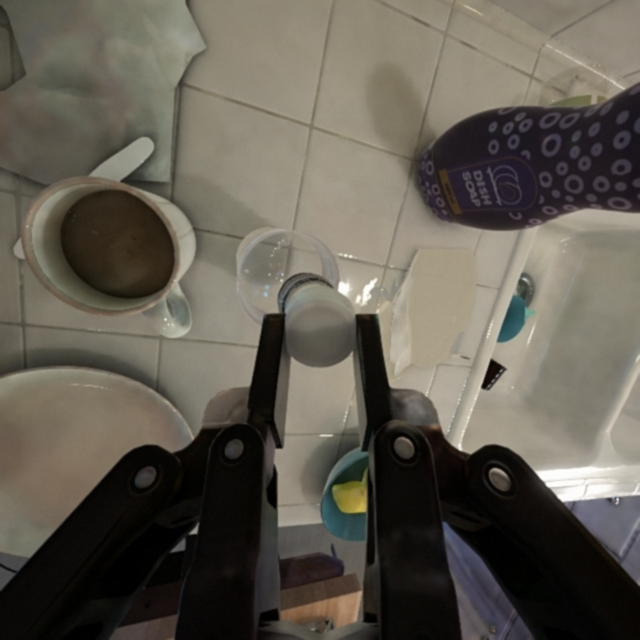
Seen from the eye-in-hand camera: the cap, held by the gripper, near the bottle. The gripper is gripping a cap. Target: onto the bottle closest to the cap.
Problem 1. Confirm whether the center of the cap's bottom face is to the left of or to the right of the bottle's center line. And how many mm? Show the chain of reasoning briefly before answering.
Leading end at (319, 320), bottle at (313, 309)
Gap along the axis ≈ 19.6 mm
Pushed straight on, it lands at (307, 306)
Its miss has a component of 6.1 px to the left
Scale that way ≈ 2.31 px/mm
Offset = 6.1 / 2.31 = 2.6 mm
Final answer: 2.6 mm left
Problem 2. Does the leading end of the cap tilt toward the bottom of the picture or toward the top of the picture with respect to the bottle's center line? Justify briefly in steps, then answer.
Leading end at (319, 320)
10 mm back along its center line: (319, 332)
If it were straight, that would be at (327, 329)
The difference has a component of 2.5 px toward the bottom of the picture
At about 2.84 px/mm, that's 2.5 / 2.84 = 0.9 mm
Its tail end leans asin(0.9 / 10) = 5° that way, so its leading end points toward the top of the picture
Final answer: up
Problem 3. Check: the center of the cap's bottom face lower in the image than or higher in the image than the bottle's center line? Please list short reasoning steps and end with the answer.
Leading end at (319, 320), bottle at (313, 309)
Gap along the axis ≈ 19.6 mm
Pushed straight on, it lands at (307, 306)
Its miss has a component of 4.0 px toward the top of the picture
Scale that way ≈ 2.28 px/mm
Offset = 4.0 / 2.28 = 1.8 mm
Final answer: higher
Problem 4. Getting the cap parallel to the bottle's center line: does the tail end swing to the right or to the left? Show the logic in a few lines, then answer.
Leading end at (319, 320)
10 mm back along its center line: (319, 332)
If it were straight, that would be at (327, 329)
The difference has a component of 7.5 px to the left
At about 2.92 px/mm, that's 7.5 / 2.92 = 2.6 mm
Its tail end leans asin(2.6 / 10) = 15° that way, so its leading end points to the right
Final answer: right
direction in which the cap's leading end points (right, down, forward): [0.00, -0.39, 0.92]
